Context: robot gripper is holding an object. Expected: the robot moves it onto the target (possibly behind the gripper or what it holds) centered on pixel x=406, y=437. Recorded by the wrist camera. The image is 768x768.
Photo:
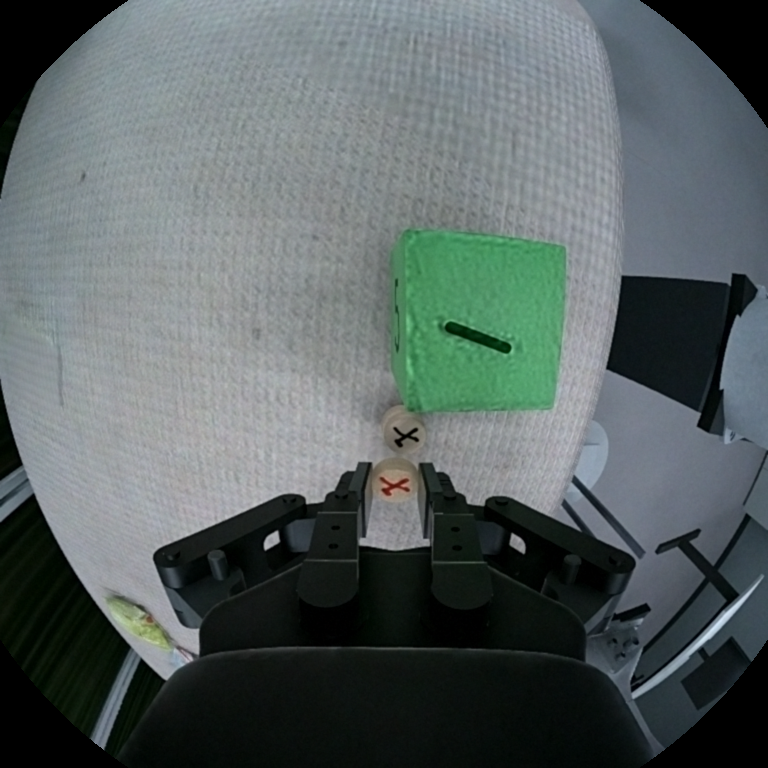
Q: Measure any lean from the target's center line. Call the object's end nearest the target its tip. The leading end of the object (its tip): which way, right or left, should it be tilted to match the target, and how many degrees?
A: Left, 6°
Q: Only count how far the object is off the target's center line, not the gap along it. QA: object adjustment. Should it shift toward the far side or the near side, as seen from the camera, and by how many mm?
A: Near side, 9 mm
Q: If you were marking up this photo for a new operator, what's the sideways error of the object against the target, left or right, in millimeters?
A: Left, 9 mm
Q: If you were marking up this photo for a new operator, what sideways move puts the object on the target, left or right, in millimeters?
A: Right, 9 mm
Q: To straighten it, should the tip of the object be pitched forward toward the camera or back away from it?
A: The tip should be pitched back away from the camera.
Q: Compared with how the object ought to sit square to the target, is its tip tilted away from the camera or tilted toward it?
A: Toward it
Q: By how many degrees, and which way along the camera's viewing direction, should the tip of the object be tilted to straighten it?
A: 7° away from the camera
